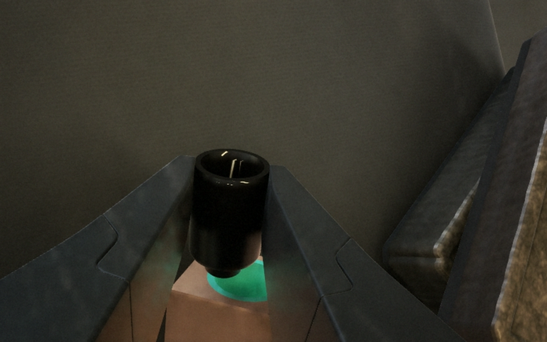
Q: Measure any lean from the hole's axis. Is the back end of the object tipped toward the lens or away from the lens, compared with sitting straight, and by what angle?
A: Toward the lens, 6°
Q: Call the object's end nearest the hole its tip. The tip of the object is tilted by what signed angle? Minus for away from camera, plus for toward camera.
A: -6°
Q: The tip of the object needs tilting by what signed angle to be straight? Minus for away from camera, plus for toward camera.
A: +6°
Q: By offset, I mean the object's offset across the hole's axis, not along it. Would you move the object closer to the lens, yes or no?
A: No
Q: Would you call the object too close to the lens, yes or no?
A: Yes
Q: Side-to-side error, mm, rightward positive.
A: -6.8 mm
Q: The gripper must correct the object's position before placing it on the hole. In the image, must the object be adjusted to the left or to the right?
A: To the right
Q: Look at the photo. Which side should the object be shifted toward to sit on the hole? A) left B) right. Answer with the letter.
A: B
